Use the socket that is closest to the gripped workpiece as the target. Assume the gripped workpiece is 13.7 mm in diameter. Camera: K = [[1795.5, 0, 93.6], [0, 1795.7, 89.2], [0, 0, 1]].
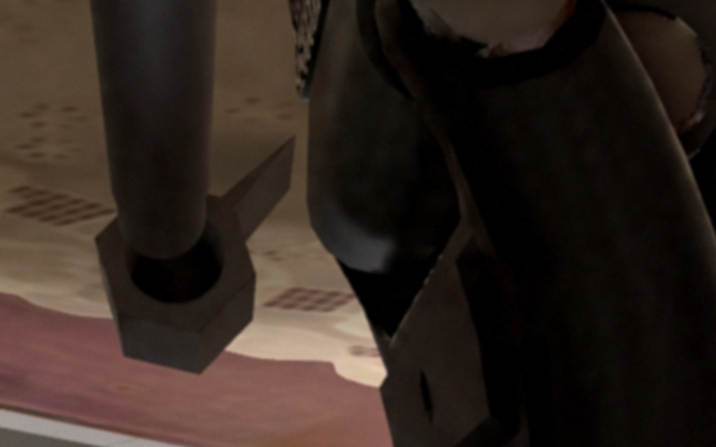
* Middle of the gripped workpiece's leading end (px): [161, 218]
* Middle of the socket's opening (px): [174, 255]
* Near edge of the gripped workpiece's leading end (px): [164, 260]
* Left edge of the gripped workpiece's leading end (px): [118, 221]
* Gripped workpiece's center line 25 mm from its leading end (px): [159, 160]
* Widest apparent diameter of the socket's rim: 100 px
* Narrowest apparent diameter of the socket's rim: 95 px
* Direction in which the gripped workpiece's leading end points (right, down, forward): [0.05, 0.38, 0.92]
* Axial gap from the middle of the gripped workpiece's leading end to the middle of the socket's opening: 25.6 mm
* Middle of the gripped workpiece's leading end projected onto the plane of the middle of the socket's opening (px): [165, 270]
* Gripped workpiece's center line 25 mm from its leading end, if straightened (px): [156, 157]
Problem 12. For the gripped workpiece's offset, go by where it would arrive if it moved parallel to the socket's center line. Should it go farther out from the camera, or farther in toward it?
Farther out from the camera, 2.5 mm.
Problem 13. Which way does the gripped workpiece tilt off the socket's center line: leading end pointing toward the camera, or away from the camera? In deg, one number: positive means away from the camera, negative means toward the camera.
1
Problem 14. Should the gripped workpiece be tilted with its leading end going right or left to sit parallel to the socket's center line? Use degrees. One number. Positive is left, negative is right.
-1
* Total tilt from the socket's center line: 1 degree
